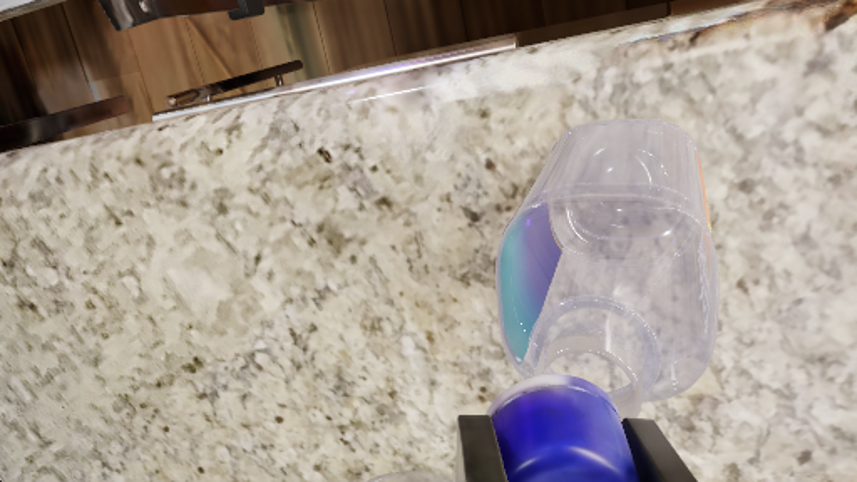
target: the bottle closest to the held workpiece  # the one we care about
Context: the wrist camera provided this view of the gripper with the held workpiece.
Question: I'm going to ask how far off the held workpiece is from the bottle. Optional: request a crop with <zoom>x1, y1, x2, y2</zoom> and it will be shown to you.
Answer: <zoom>390, 172, 700, 482</zoom>
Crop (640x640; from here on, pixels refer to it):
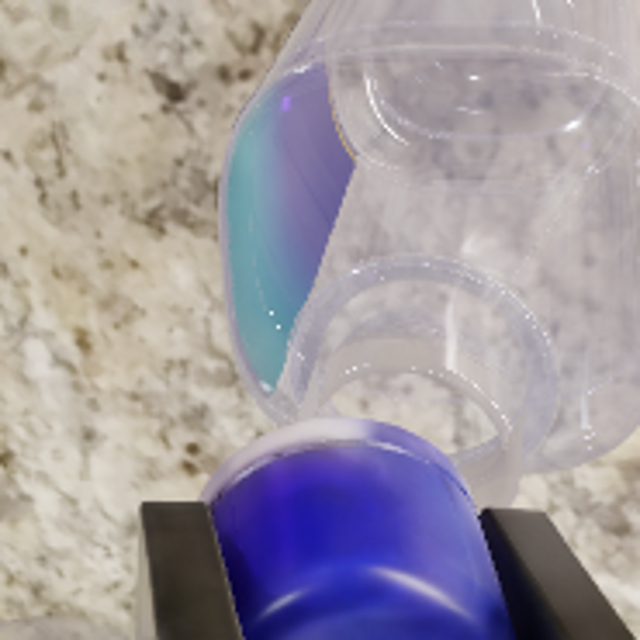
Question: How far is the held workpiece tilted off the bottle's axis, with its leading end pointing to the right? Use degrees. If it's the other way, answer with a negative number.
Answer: -17.2
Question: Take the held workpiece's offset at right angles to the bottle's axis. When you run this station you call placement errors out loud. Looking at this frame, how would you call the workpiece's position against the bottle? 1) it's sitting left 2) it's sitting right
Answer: 1
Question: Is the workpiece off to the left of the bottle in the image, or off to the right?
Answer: It's off to the left.
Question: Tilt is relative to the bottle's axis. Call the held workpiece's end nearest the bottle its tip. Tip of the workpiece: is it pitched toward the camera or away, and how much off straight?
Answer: Toward, 4.4°
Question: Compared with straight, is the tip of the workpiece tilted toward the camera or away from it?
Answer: The tip is tilted 4.4° toward the camera.
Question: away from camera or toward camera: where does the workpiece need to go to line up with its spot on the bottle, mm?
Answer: toward camera, 4.9 mm
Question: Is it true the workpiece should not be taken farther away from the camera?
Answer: Yes
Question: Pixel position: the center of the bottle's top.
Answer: (404, 458)
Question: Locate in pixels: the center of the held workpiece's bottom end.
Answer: (331, 530)
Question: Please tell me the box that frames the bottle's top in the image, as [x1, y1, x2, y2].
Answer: [292, 358, 522, 555]
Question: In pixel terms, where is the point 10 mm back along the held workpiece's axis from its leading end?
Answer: (345, 596)
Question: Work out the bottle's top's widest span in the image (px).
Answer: 233 px
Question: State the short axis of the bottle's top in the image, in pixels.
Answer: 193 px
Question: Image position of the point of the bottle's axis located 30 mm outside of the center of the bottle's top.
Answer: (374, 625)
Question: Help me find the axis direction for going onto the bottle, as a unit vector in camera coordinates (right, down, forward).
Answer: [0.29, -0.34, 0.90]
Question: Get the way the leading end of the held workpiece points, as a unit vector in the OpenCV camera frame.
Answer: [0.00, -0.45, 0.89]
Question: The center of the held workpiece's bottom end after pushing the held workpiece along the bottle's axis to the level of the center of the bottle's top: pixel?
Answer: (343, 480)
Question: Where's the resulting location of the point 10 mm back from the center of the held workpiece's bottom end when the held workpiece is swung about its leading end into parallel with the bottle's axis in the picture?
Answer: (317, 585)
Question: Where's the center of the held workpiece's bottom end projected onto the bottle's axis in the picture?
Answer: (395, 508)
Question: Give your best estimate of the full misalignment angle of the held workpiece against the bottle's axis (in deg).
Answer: 17.7°
